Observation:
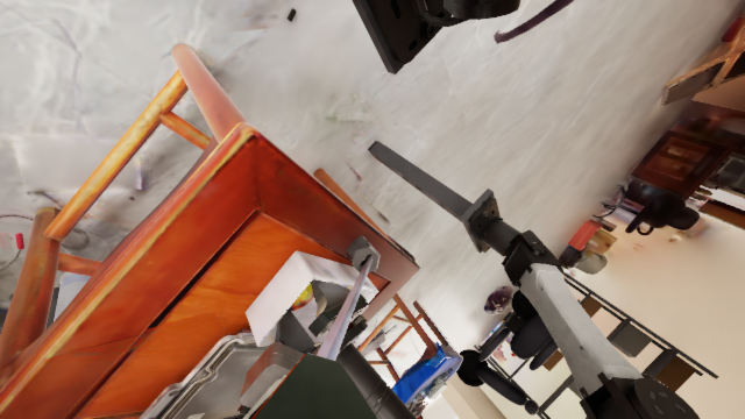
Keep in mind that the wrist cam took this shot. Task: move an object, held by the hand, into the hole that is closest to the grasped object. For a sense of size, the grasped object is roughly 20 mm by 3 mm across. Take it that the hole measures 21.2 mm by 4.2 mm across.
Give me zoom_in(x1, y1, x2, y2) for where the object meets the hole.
zoom_in(300, 210, 420, 330)
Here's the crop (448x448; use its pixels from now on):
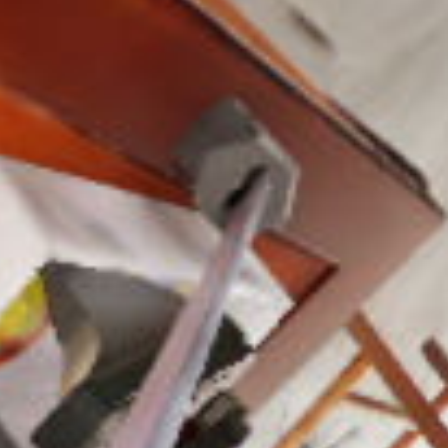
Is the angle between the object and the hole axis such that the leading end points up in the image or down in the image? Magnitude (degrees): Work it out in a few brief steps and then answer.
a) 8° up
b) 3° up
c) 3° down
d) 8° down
Leading end at [249, 207]
50 mm back along its center line: [236, 234]
If it were straight, that would be at [226, 224]
The difference has a component of 9.6 px down in the image
At about 3.64 px/mm, that's 9.6 / 3.64 = 2.6 mm
Its rear end leans asin(2.6 / 50) = 3° that way, so its leading end points up in the image
=> b
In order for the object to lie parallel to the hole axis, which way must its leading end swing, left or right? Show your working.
Leading end at [249, 207]
50 mm back along its center line: [236, 234]
If it were straight, that would be at [226, 224]
The difference has a component of 10.3 px right
At about 3.57 px/mm, that's 10.3 / 3.57 = 2.9 mm
Its rear end leans asin(2.9 / 50) = 3° that way, so its leading end points left
=> Right
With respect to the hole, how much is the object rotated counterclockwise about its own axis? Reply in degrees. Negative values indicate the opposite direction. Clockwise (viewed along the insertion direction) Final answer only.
+5
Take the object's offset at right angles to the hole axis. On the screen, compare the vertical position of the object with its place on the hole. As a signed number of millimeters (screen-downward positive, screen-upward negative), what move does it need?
-5.9 mm
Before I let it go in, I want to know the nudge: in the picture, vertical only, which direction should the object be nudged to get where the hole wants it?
Up
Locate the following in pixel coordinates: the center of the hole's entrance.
[241, 189]
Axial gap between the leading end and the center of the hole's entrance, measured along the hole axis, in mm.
Can't tell exactly from nearly end-on: roughly 0 to 13 mm. A side view would settle it.
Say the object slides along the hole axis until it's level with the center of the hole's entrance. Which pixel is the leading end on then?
[250, 207]
